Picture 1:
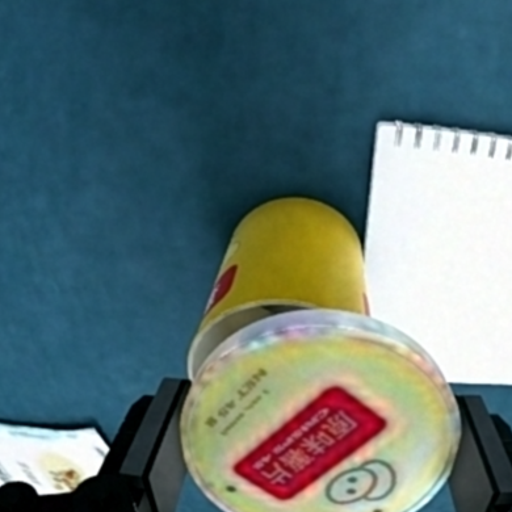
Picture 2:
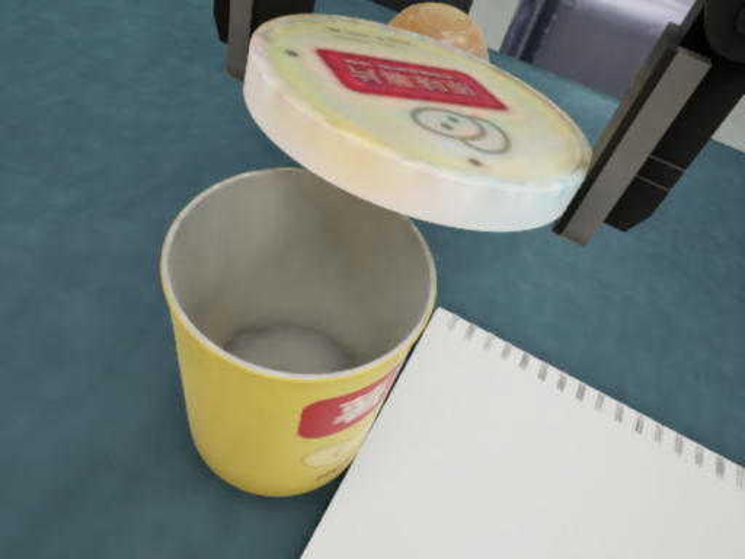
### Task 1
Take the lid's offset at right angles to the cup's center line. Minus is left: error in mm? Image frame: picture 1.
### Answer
12 mm
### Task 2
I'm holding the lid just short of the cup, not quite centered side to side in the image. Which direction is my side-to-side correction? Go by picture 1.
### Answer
Leftward.
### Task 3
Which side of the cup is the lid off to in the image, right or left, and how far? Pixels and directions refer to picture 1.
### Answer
Right, 12 mm
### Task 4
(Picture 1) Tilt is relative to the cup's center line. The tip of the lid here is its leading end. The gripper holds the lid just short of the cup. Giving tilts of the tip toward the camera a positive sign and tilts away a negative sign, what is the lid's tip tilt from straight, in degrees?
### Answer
-12°
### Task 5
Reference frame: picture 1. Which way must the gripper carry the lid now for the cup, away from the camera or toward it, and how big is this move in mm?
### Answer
Away from the camera, 17 mm.
